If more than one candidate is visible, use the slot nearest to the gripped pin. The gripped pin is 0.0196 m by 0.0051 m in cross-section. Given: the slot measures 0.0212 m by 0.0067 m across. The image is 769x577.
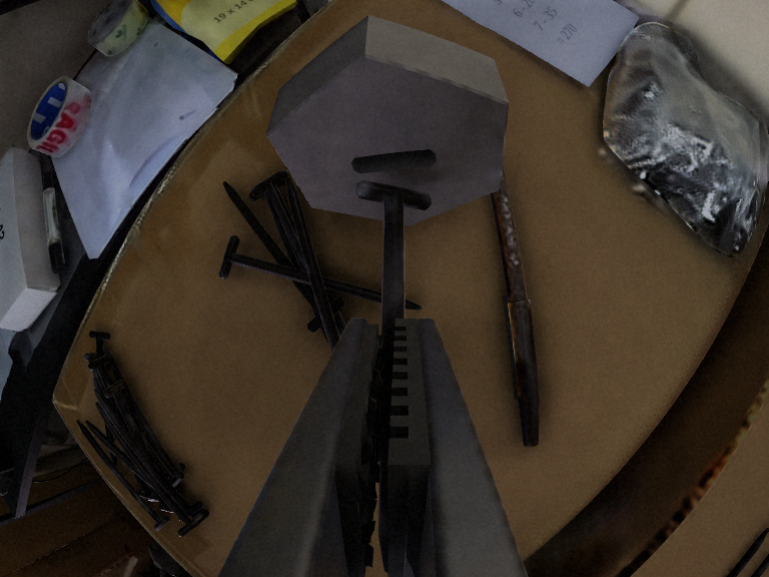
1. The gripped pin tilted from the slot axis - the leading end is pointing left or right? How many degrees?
0.5° right

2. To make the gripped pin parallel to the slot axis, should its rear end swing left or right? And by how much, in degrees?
0.5° right

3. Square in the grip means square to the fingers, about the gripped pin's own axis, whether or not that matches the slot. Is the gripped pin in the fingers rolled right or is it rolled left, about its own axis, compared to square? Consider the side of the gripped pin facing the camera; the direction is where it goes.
Right

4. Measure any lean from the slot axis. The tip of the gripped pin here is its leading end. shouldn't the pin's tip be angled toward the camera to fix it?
no

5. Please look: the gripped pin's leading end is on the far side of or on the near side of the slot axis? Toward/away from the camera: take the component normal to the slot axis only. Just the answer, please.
Far side

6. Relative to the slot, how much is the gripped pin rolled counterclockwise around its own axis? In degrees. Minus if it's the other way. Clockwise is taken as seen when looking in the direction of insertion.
-27.4

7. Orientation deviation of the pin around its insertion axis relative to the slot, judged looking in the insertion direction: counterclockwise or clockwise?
clockwise
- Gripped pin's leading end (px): (394, 187)
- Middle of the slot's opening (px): (393, 161)
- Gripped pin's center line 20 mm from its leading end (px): (393, 259)
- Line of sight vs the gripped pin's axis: 54.2°
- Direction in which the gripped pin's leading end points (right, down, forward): [0.02, -0.94, 0.35]
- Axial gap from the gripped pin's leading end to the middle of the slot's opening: 4.8 mm
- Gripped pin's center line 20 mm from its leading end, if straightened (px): (394, 258)
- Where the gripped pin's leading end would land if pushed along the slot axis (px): (393, 173)
